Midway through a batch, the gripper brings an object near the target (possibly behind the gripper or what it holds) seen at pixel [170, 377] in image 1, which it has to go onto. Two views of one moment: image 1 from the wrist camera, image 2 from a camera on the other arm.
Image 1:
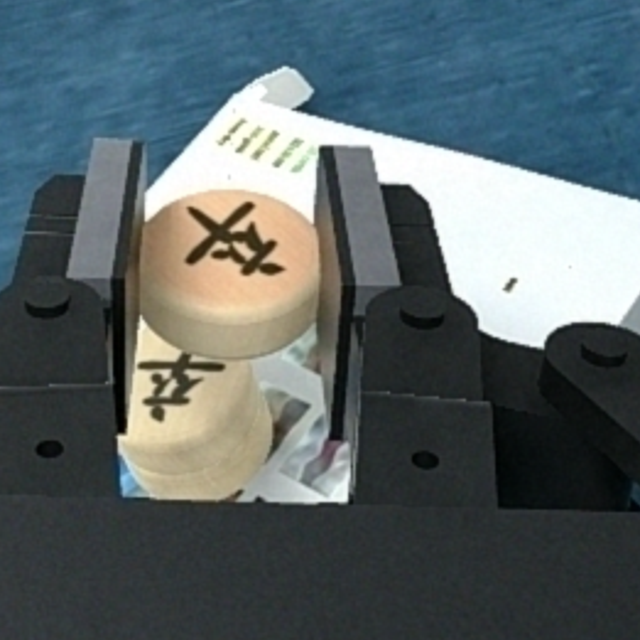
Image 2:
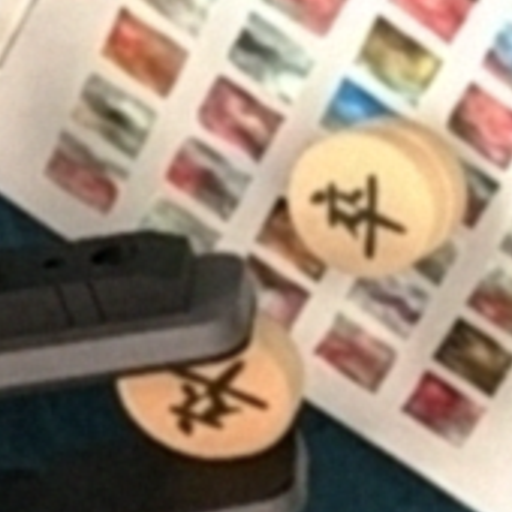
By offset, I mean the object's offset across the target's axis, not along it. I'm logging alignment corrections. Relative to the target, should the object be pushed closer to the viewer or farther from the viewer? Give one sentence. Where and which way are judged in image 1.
It should be pushed farther from the viewer.
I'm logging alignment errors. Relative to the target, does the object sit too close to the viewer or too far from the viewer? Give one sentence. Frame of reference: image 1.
It sits too close to the viewer.
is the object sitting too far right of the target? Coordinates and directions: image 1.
yes
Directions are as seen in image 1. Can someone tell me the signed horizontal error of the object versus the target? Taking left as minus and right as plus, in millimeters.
+12.1 mm
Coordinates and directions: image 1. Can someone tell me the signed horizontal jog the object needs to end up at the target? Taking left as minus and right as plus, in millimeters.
-12.1 mm
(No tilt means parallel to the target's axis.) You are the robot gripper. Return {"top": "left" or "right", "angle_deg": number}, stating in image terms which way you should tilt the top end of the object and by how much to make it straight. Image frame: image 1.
{"top": "left", "angle_deg": 16.5}
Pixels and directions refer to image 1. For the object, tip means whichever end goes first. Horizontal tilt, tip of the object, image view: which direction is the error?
Left
